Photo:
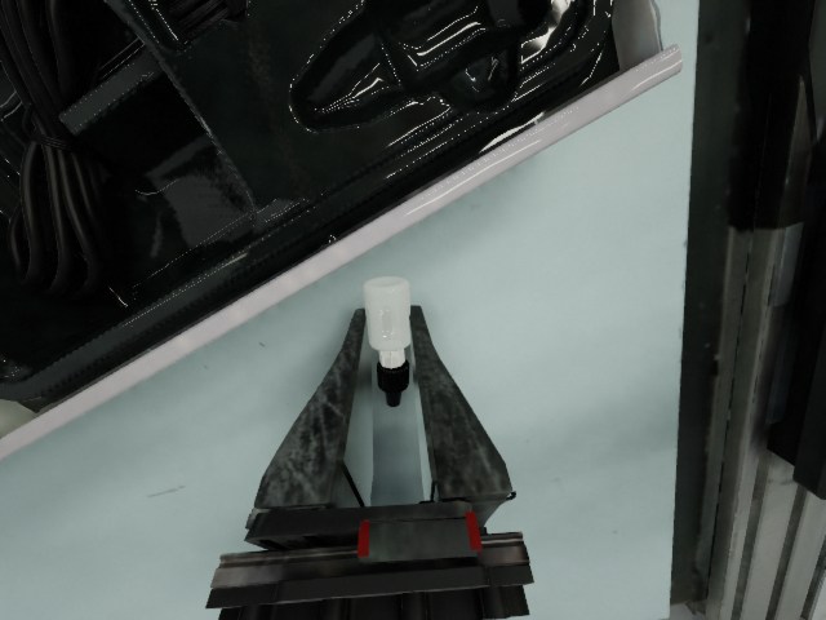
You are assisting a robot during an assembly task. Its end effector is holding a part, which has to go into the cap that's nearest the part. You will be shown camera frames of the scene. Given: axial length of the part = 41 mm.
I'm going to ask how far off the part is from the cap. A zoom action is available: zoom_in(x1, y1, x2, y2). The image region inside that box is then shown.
zoom_in(320, 270, 450, 400)
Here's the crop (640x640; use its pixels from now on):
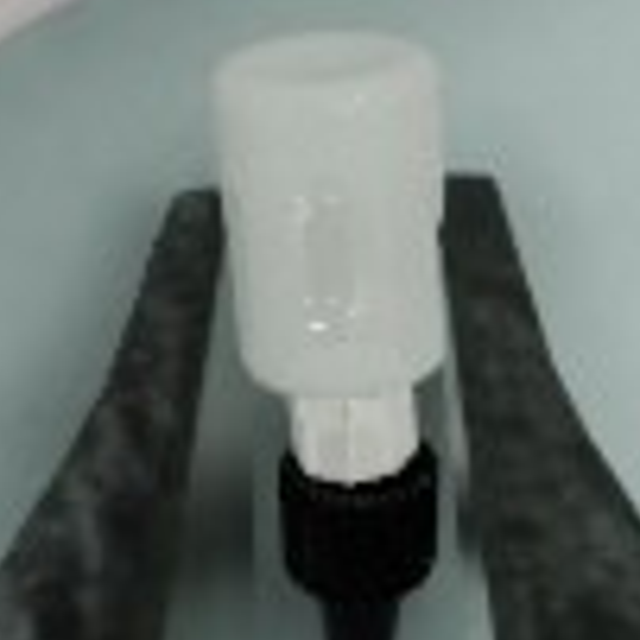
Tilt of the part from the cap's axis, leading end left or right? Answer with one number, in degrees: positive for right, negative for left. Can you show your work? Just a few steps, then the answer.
Leading end at (355, 449)
30 mm back along its center line: (331, 170)
If it were straight, that would be at (354, 164)
The difference has a component of 22.5 px left
At about 10.77 px/mm, that's 22.5 / 10.77 = 2.1 mm
Its tail end leans asin(2.1 / 30) = 4° that way, so its leading end points right
=> 4
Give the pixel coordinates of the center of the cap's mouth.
(359, 458)
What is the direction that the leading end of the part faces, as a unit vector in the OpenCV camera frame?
[0.05, 0.93, 0.37]
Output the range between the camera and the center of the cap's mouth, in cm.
14.2 cm
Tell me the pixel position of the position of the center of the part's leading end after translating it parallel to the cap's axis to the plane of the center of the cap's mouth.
(355, 458)
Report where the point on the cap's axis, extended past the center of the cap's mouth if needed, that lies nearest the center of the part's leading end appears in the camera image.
(359, 449)
